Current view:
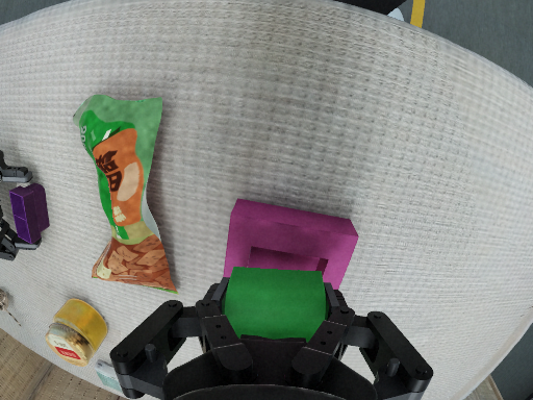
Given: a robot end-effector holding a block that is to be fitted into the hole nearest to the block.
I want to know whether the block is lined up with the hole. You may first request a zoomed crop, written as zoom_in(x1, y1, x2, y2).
zoom_in(200, 200, 370, 370)
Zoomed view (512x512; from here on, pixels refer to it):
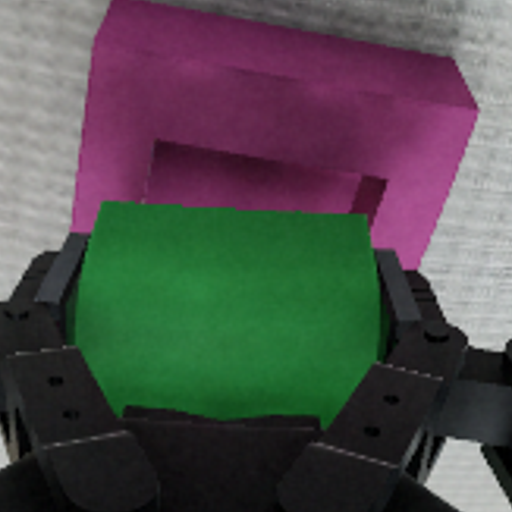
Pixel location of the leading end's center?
[227, 308]
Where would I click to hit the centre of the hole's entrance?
[248, 251]
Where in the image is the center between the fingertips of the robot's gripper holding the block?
[229, 281]
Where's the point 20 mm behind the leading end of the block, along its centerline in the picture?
[224, 362]
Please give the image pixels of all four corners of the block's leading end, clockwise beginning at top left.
[101, 199], [366, 213], [334, 394], [109, 381]
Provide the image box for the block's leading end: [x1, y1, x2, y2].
[101, 199, 366, 394]
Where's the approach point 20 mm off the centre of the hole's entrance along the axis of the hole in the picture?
[247, 298]
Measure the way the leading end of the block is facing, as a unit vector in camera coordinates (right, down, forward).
[0.06, -0.33, 0.94]
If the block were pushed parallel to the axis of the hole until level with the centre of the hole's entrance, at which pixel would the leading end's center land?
[231, 238]
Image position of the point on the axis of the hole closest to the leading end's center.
[246, 321]
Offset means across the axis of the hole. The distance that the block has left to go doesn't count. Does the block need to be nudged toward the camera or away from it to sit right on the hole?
Away from it
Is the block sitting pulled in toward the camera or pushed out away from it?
Pulled in toward the camera, 5 mm.
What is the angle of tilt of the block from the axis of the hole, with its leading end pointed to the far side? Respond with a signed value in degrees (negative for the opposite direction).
2.1
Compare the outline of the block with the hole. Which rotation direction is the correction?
Clockwise
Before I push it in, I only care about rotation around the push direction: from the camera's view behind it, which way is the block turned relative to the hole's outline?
Counterclockwise
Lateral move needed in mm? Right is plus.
5 mm
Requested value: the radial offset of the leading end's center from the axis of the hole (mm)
7
